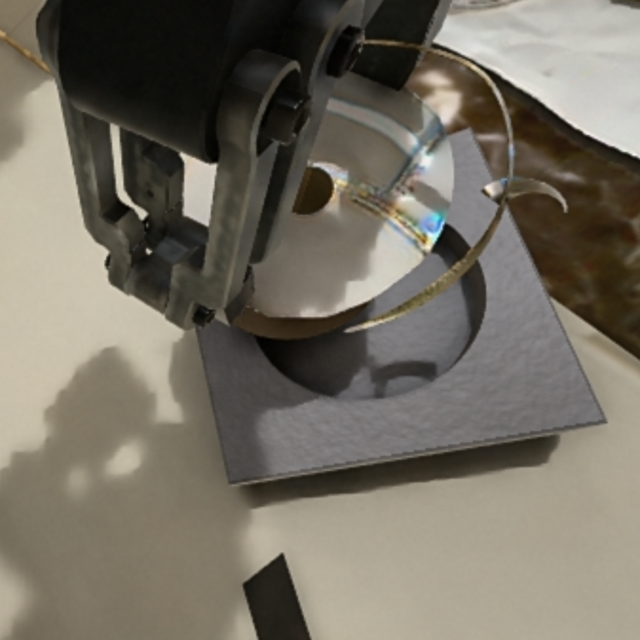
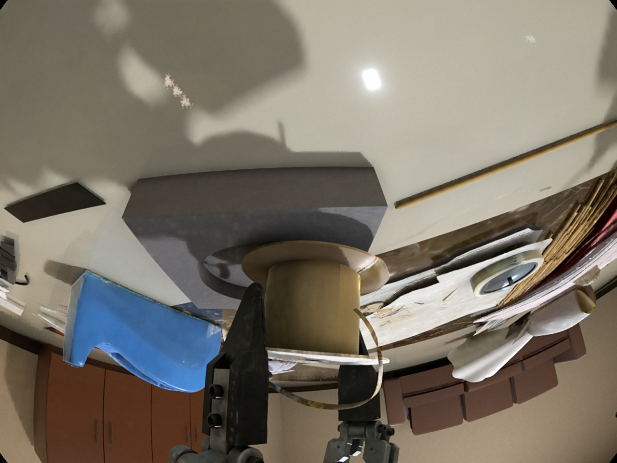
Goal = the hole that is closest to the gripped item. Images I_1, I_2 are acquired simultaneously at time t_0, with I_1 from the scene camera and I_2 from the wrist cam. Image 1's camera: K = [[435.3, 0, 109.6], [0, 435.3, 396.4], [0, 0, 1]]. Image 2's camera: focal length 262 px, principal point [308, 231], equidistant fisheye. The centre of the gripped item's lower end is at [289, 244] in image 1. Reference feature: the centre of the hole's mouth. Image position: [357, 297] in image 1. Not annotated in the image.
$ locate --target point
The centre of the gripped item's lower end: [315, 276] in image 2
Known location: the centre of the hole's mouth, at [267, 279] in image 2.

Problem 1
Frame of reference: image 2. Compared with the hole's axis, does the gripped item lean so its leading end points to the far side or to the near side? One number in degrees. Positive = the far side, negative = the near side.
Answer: -4
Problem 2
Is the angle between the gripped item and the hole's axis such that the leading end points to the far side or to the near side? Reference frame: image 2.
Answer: near side
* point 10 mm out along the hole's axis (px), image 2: [267, 295]
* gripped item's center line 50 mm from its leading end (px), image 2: [306, 375]
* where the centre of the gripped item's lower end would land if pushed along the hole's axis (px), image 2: [314, 262]
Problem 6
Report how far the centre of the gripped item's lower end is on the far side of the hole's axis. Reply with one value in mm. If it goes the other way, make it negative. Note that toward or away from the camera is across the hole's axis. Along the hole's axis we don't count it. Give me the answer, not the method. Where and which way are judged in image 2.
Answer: -18.4
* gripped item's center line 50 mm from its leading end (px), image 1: [311, 175]
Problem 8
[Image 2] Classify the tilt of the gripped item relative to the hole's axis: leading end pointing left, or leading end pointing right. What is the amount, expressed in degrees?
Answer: right, 10°
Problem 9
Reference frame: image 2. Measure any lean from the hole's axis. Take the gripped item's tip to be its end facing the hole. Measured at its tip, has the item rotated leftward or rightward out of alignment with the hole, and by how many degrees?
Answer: Rightward, 10°
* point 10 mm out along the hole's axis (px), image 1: [361, 286]
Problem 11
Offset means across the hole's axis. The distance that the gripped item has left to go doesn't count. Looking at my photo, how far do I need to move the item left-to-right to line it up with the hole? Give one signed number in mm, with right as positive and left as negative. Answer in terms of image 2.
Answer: -26.8 mm
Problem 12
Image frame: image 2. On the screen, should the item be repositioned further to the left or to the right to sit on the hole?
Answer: It should be repositioned further to the left.
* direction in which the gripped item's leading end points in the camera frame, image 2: [0.09, -0.85, 0.51]
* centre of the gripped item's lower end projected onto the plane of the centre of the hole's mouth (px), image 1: [289, 254]
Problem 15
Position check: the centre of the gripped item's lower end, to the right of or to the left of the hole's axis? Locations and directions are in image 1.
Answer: left
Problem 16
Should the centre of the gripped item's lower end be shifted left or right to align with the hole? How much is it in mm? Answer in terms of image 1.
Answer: right, 27.2 mm
